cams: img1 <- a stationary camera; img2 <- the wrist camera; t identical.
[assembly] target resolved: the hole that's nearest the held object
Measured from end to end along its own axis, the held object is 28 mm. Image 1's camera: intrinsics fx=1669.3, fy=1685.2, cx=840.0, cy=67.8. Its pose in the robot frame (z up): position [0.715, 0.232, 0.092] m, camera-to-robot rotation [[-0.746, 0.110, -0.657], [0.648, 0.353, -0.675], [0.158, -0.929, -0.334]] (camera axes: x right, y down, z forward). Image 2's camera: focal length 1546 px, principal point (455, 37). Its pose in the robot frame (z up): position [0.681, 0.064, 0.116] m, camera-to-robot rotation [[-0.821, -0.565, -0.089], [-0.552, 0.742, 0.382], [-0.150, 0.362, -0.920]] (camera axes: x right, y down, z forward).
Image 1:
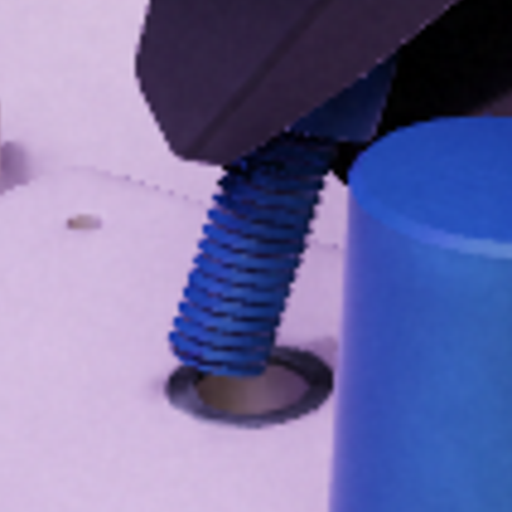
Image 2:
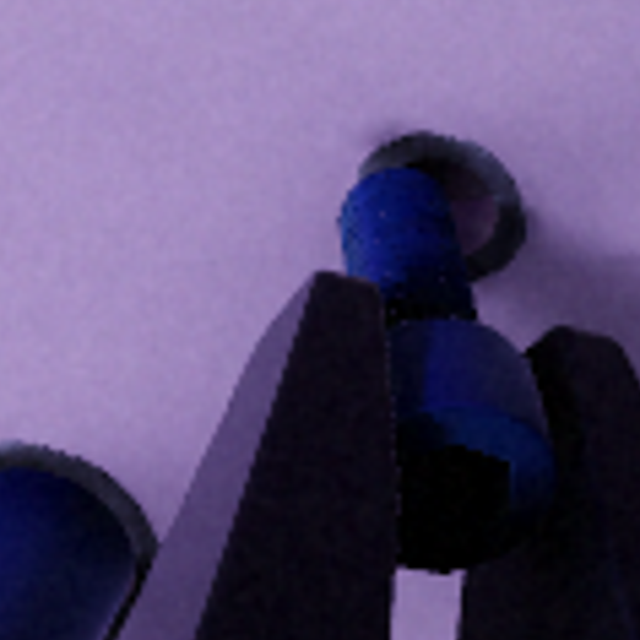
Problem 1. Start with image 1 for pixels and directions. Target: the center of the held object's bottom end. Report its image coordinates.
(216, 356)

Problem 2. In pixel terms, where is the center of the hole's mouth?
(252, 383)

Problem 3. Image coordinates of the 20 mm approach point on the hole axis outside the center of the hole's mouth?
(262, 158)

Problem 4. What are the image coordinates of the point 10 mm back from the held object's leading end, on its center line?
(254, 238)

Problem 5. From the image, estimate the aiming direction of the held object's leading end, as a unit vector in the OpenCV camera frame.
[-0.33, 0.94, 0.07]

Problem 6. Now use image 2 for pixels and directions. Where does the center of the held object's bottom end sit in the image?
(393, 210)

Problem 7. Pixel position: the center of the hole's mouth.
(437, 212)

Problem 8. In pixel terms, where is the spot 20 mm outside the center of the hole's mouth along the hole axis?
(385, 362)

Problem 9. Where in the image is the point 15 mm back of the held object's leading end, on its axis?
(420, 343)

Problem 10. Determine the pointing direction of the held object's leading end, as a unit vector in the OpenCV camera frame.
[-0.15, -0.46, 0.88]

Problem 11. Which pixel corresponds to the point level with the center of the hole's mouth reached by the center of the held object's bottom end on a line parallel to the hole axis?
(402, 189)

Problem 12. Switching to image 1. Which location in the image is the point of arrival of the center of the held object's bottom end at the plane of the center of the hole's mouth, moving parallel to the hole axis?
(215, 393)

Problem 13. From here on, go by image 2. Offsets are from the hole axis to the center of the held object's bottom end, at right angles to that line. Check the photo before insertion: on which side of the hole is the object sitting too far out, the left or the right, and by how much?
The left, 3.0 mm

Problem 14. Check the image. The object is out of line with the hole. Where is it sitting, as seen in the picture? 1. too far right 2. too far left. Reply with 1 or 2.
2

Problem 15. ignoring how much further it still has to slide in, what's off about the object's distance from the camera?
it's too close

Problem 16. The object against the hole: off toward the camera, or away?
toward the camera

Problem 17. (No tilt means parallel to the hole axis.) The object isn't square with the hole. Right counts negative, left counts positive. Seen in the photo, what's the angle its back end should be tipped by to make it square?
18.1°

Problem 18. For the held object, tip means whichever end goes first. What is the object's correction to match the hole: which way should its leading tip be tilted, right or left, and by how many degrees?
Right, 18.1 degrees
